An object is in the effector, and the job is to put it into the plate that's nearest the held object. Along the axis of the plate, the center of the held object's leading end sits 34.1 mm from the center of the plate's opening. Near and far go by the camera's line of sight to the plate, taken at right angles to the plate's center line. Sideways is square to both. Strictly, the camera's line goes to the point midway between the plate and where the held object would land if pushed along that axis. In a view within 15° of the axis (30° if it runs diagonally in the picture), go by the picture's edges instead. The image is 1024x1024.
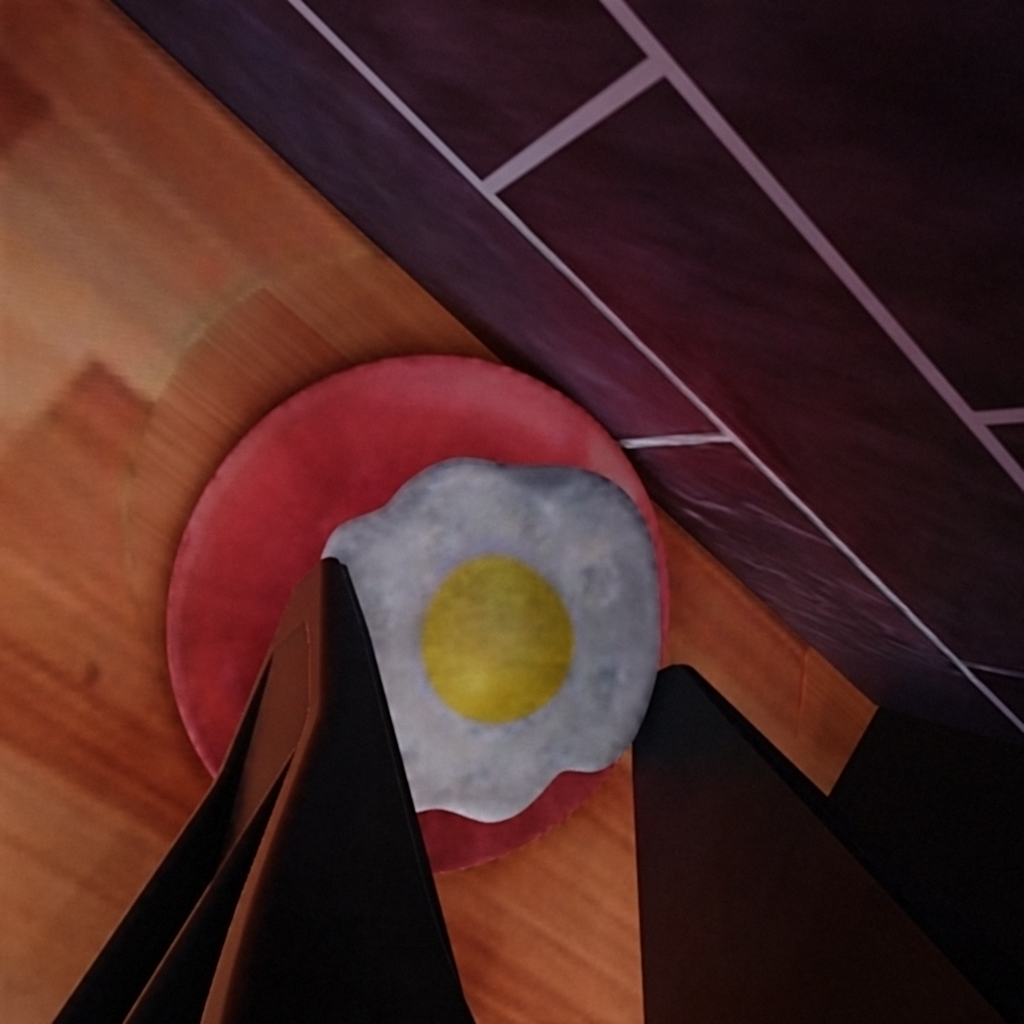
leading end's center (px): (484, 634)
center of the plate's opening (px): (451, 620)
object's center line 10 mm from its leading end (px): (512, 646)
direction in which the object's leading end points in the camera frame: [-0.41, -0.05, 0.91]
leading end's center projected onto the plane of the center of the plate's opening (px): (410, 606)
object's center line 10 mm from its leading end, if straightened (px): (512, 644)
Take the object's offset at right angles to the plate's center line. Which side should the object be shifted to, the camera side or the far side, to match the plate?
The far side, 8.4 mm.
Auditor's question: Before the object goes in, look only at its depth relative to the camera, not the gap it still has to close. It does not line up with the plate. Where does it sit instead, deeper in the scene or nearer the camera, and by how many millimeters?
Nearer the camera, 8.4 mm
